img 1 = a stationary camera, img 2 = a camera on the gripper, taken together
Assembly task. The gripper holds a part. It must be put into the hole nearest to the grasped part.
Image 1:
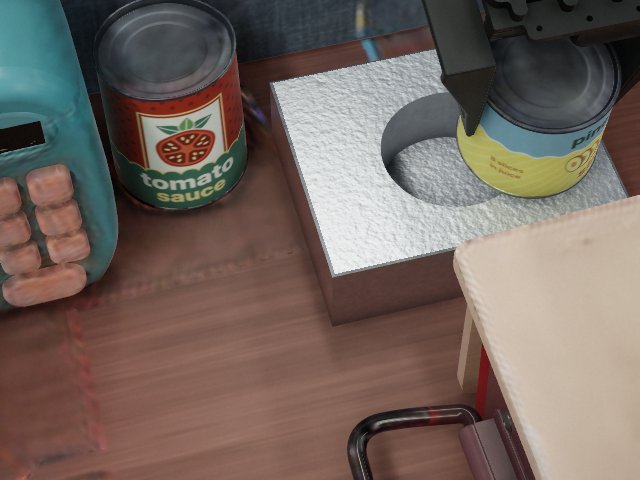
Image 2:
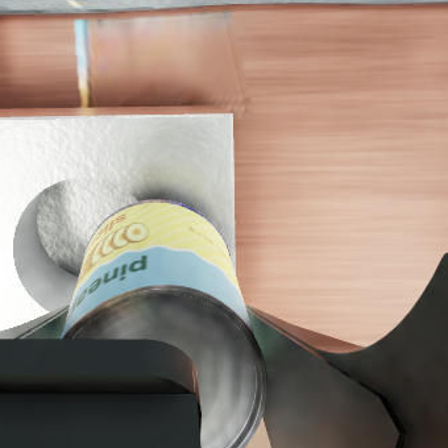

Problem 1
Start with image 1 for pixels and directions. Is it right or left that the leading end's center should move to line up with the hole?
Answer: Left
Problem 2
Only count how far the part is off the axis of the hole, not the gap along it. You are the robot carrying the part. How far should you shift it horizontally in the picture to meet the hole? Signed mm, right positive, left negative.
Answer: -32.6 mm
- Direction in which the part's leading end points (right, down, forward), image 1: [-0.03, 0.46, 0.89]
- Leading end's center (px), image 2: (157, 269)
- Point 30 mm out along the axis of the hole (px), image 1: (456, 106)
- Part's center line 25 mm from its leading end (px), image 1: (535, 107)
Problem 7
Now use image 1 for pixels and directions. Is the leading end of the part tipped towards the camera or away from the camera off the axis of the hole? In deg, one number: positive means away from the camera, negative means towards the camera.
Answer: 6
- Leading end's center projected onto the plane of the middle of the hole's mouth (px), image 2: (157, 263)
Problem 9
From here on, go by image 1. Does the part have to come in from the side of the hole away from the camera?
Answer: Yes
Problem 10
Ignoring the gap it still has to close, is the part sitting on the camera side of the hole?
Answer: No
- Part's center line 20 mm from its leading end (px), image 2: (156, 303)
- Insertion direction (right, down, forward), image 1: [0.01, 0.56, 0.83]
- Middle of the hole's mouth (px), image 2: (84, 249)
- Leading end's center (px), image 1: (526, 137)
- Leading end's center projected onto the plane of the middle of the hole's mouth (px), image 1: (525, 144)
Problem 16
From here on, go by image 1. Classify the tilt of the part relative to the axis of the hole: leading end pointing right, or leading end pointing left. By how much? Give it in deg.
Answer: 3° left
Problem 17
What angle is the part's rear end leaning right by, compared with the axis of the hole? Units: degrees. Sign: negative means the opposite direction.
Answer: 3
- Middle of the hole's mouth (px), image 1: (452, 148)
